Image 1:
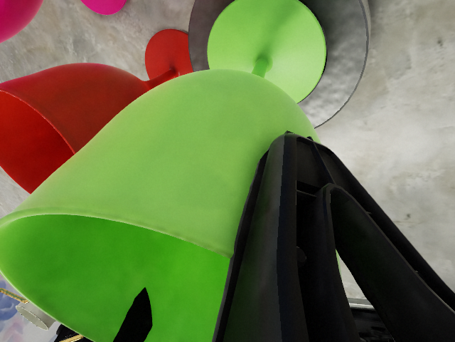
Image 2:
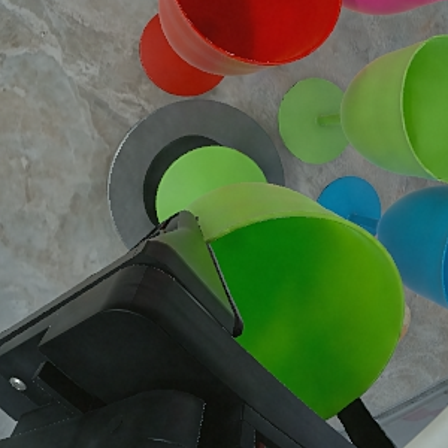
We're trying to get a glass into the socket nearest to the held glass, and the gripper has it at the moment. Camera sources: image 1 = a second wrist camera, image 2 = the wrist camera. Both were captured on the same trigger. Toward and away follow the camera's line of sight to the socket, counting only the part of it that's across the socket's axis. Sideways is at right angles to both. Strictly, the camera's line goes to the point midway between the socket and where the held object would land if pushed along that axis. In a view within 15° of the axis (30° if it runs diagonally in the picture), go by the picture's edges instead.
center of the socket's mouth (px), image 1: (267, 56)
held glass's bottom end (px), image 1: (264, 58)
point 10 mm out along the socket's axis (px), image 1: (263, 60)
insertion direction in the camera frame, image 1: [0.39, -0.56, 0.73]
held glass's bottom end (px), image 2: (213, 203)
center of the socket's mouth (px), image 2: (200, 191)
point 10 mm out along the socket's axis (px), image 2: (204, 193)
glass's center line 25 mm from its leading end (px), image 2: (219, 213)
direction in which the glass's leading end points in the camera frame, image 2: [-0.18, -0.17, 0.97]
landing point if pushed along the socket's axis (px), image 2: (205, 199)
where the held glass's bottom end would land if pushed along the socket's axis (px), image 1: (273, 49)
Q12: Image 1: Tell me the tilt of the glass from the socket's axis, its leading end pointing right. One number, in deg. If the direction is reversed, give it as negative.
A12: -9
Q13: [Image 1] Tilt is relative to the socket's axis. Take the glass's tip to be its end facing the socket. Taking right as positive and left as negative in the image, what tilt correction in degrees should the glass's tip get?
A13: 9°
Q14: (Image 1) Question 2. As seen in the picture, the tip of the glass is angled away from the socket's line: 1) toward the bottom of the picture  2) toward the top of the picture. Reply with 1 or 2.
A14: 2
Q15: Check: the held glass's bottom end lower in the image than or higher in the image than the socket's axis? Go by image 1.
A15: higher
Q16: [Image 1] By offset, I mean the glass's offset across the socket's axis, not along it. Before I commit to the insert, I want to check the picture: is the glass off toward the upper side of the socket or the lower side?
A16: It's off toward the upper side in the picture.
